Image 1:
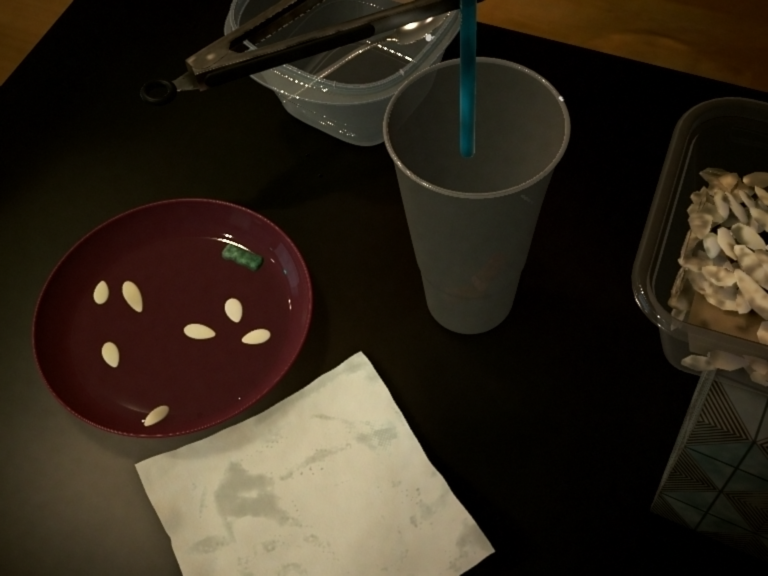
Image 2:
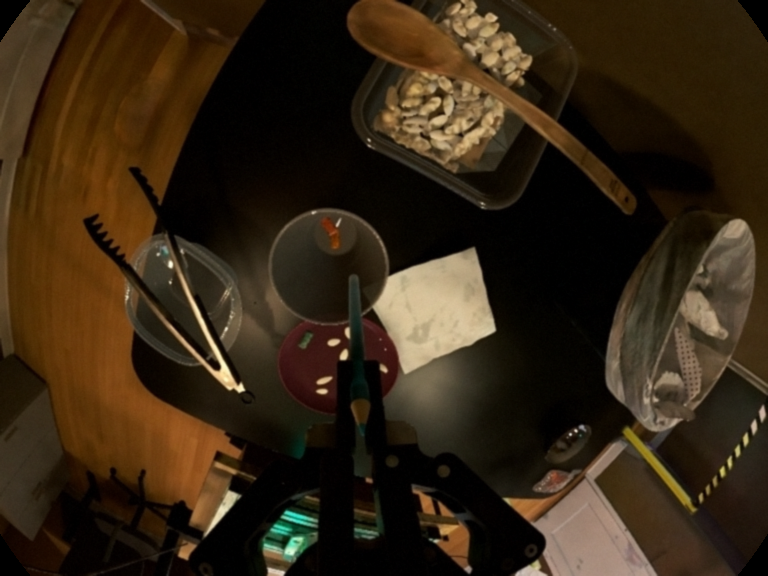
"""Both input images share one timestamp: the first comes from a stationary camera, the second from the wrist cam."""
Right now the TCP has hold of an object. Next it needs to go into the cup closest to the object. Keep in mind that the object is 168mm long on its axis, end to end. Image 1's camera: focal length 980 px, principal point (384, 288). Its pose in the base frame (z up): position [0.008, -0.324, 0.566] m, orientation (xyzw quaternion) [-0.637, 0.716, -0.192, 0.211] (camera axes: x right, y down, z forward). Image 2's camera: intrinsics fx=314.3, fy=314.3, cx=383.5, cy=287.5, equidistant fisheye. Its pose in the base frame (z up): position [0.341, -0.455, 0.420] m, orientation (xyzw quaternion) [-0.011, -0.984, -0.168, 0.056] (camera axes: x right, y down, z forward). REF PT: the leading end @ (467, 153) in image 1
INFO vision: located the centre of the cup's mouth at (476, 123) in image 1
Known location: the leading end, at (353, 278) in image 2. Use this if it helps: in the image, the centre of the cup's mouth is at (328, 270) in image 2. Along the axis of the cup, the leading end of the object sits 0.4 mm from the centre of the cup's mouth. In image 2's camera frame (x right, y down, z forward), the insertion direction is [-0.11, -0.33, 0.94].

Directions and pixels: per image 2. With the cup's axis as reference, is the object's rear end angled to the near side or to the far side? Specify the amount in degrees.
Far side, 1°
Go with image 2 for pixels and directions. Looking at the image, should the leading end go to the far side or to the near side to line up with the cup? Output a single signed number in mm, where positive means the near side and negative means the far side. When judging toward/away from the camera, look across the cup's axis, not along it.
6
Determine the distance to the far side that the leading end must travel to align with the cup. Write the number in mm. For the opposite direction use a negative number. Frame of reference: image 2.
-6
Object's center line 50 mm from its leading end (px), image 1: (467, 83)
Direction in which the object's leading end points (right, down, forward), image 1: [0.07, 0.55, 0.83]
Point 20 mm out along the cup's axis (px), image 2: (326, 277)
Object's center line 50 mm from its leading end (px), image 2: (354, 301)
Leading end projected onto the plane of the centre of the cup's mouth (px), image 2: (353, 278)
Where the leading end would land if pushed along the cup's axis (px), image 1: (467, 153)
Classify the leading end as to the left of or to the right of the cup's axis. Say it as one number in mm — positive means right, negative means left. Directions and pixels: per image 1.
-4
